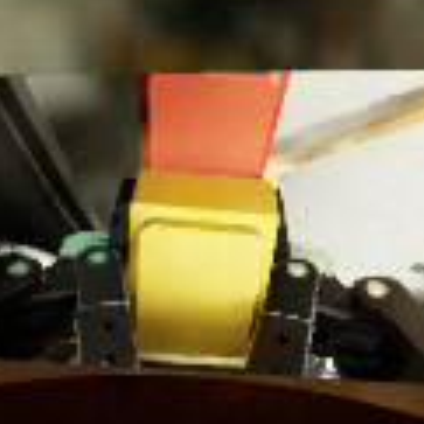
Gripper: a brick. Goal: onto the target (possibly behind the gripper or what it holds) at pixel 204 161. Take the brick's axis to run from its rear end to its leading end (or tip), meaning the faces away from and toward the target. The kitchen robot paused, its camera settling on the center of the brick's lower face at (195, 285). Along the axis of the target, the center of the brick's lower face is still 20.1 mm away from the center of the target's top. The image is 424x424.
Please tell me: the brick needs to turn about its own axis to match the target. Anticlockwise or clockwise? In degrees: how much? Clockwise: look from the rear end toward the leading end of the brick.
0 degrees
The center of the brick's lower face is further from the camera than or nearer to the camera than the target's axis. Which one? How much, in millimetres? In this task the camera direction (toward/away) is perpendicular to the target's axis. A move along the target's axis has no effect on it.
further, 27.3 mm
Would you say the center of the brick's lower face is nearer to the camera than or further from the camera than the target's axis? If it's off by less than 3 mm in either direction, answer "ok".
further
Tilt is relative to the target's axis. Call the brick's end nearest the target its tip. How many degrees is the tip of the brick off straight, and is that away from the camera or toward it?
32°, away from the camera
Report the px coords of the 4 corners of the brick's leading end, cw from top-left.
(139, 167), (273, 180), (241, 381), (132, 371)
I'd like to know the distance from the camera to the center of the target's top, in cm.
15.8 cm
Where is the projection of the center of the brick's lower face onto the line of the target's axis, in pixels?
(198, 235)
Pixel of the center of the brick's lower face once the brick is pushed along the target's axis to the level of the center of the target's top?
(200, 220)
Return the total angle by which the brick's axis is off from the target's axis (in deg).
32 degrees
